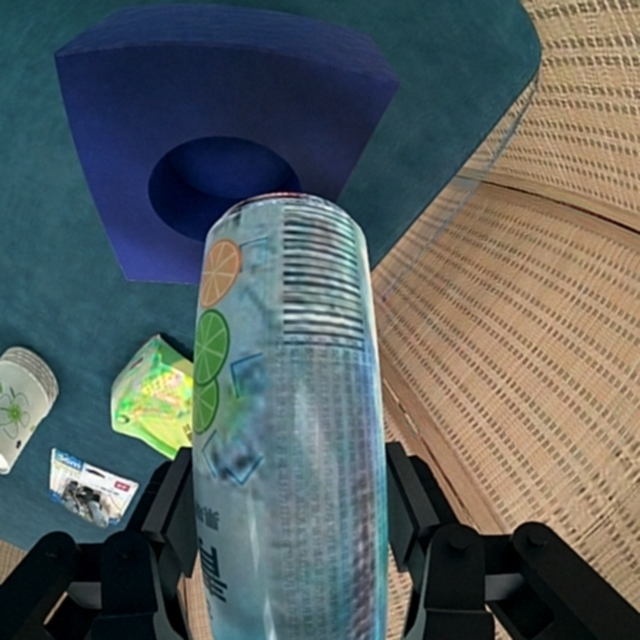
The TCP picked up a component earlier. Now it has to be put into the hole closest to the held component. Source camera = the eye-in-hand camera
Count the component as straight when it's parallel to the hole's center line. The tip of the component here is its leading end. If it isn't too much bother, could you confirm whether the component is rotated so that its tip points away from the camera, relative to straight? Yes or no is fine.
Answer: No
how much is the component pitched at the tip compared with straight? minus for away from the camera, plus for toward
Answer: +3.6°
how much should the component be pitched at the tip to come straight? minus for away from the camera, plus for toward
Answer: -3.6°
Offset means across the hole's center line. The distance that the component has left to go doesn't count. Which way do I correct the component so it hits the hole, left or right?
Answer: left
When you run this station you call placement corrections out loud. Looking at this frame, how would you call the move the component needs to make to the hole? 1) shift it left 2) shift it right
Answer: 1
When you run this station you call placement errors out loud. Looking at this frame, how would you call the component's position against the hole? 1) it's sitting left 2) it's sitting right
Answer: 2
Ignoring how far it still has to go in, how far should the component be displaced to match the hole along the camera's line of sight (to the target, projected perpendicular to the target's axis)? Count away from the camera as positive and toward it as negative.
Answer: -2 mm
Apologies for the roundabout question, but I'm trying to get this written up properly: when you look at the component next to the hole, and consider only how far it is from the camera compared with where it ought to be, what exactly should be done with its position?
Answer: Move it closer to the camera
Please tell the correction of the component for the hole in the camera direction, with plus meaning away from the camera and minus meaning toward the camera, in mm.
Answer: -2 mm
